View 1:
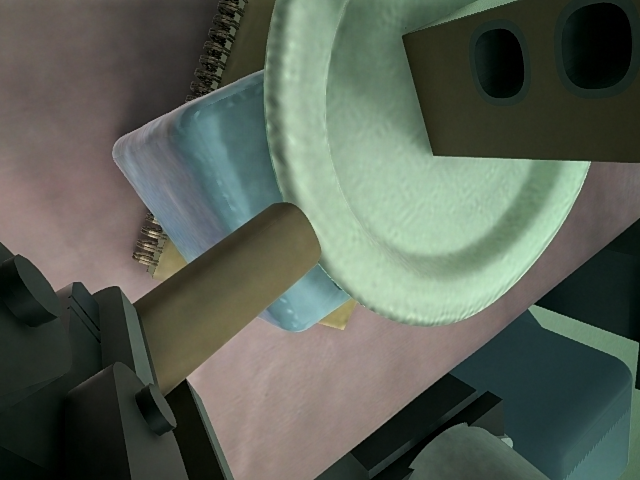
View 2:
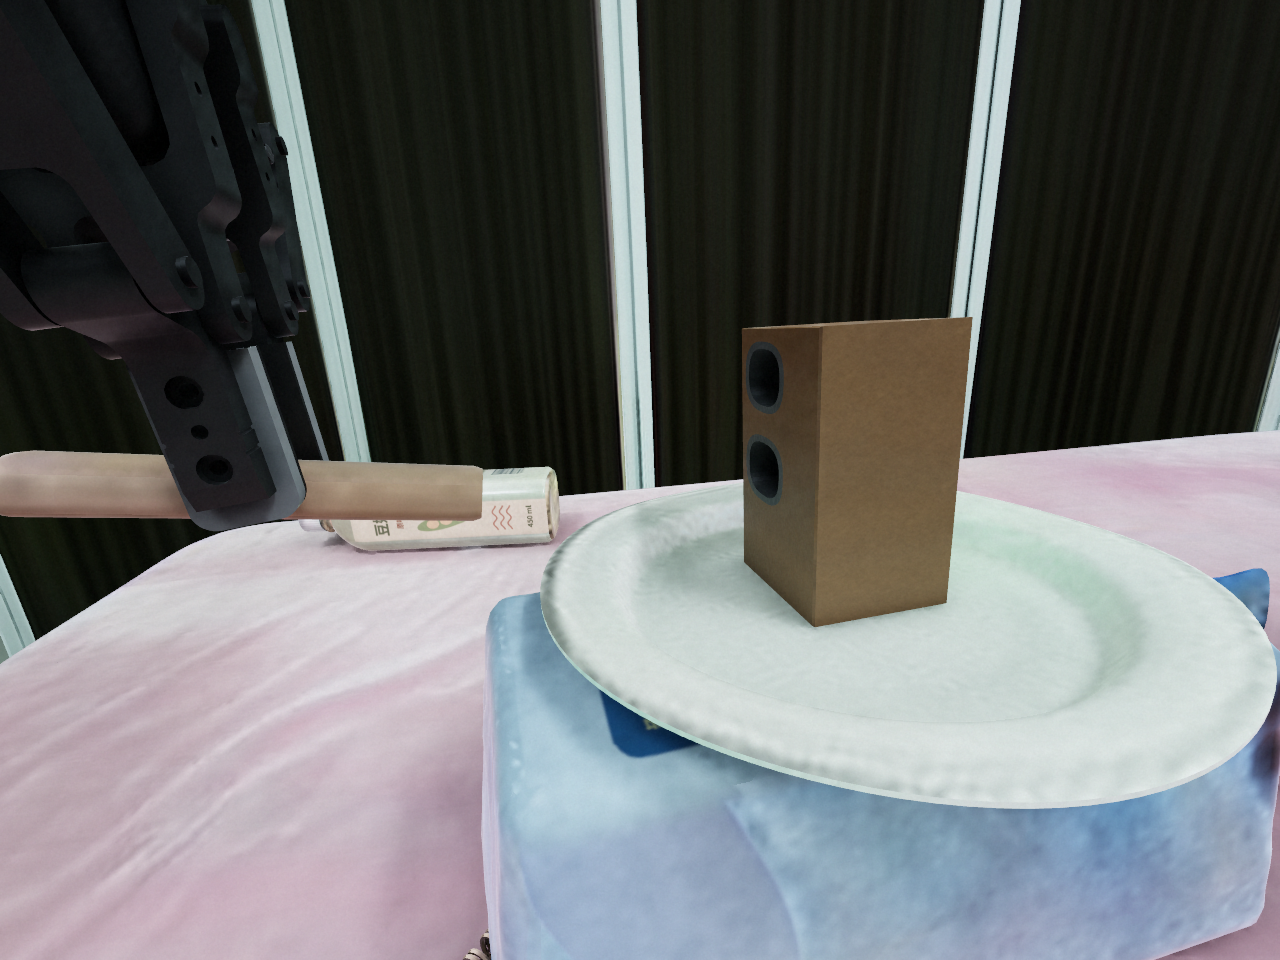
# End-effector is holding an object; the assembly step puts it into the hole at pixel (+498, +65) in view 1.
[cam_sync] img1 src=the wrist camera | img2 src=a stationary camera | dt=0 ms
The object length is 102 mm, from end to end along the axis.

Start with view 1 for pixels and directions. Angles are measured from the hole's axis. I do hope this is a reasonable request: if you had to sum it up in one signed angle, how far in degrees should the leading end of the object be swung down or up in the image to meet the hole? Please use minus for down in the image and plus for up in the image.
-5.2°
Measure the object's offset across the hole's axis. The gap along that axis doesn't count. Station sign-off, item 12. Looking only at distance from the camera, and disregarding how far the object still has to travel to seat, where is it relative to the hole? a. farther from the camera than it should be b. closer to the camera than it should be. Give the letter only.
b
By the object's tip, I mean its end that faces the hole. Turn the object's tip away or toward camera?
toward
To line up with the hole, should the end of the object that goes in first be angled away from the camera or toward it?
toward
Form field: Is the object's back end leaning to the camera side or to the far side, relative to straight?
The back end leans 7.6° to the camera side.
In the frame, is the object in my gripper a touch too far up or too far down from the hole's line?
down
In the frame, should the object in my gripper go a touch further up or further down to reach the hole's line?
up
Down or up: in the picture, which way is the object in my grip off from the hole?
down
